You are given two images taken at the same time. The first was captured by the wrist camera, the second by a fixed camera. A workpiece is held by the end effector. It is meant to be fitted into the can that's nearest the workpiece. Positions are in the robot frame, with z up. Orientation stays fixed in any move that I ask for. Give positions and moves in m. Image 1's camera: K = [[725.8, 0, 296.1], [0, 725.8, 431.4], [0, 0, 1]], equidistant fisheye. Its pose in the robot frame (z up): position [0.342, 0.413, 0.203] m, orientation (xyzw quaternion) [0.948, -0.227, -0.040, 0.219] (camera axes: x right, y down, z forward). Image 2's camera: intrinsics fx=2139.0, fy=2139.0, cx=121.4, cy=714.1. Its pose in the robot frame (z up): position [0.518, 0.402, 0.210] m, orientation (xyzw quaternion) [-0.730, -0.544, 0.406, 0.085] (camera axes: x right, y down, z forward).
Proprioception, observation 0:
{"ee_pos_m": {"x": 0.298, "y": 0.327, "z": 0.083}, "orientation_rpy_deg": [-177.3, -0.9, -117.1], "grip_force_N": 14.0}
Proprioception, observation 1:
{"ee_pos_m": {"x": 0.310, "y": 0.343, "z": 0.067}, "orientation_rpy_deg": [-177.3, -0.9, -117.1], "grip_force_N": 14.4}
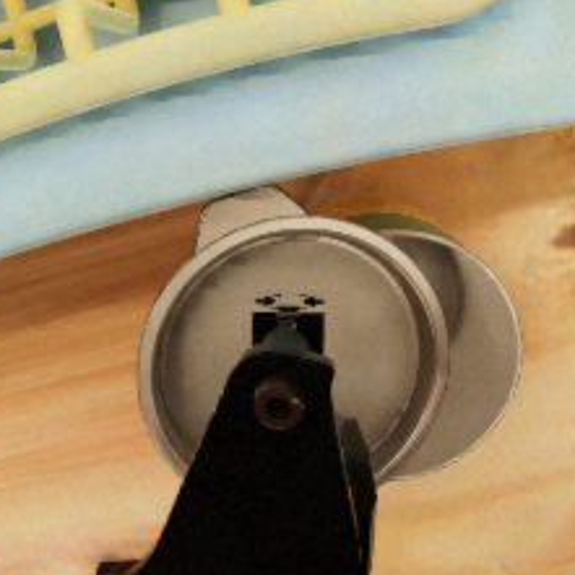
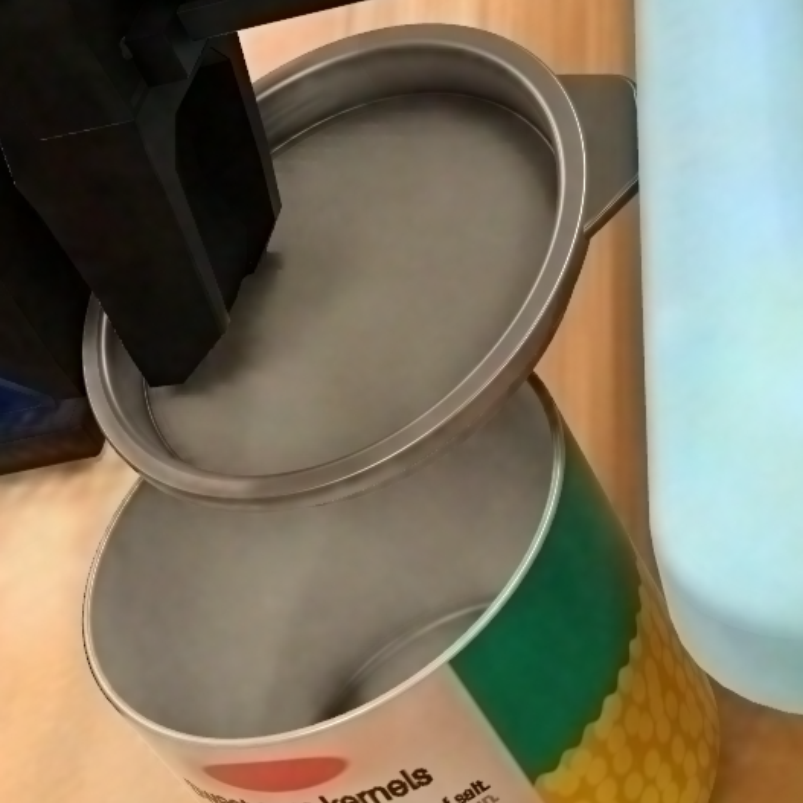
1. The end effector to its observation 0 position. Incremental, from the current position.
{"x": -0.012, "y": -0.016, "z": 0.016}

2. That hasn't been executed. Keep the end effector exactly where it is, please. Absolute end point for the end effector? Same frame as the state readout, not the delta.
{"x": 0.310, "y": 0.343, "z": 0.067}

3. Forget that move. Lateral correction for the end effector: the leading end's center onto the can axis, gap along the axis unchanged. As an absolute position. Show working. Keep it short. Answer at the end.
Now at {"x": 0.310, "y": 0.343, "z": 0.067}
Move by {"x": 0.018, "y": -0.014, "z": 0.000}
x: 0.310 + 0.018 = 0.328
y: 0.343 - 0.014 = 0.329
z: 0.067 + 0.000 = 0.067
Answer: {"x": 0.328, "y": 0.329, "z": 0.067}
